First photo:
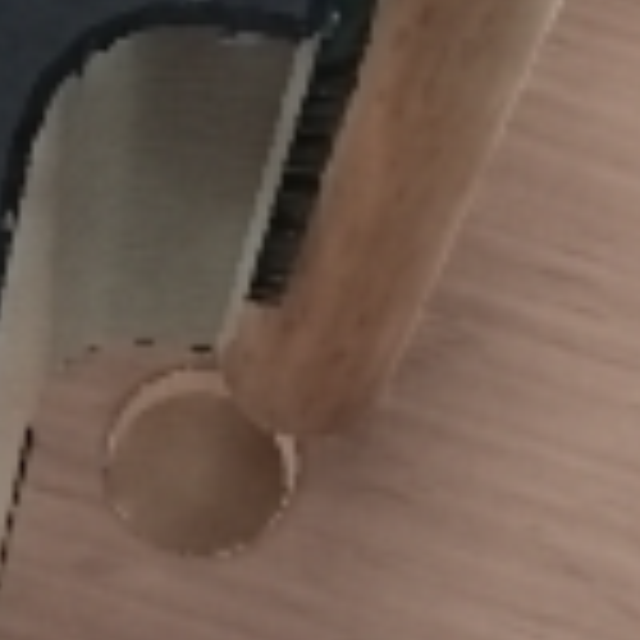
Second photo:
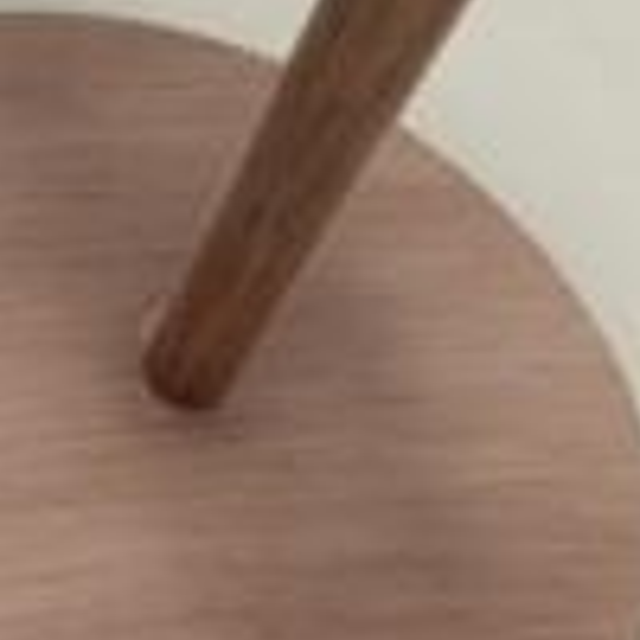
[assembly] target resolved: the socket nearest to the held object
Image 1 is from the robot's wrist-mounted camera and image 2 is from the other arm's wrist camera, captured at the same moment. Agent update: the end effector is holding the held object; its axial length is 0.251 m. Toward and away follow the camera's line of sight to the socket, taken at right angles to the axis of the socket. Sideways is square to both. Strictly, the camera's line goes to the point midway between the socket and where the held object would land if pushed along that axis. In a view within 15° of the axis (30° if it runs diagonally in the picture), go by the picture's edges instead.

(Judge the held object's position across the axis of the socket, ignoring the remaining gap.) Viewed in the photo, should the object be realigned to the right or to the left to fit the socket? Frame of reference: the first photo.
Left
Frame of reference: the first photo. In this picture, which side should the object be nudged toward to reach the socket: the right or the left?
It should be nudged toward the left.
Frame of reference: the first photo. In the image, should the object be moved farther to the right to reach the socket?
No
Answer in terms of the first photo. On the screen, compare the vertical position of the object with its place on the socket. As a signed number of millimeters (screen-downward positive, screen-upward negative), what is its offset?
-7.0 mm
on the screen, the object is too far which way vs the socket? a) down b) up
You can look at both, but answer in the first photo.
b
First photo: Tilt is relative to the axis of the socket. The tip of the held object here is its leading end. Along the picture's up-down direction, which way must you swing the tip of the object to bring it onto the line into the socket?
Upward
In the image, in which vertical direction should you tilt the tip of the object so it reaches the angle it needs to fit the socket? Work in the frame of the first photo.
Up
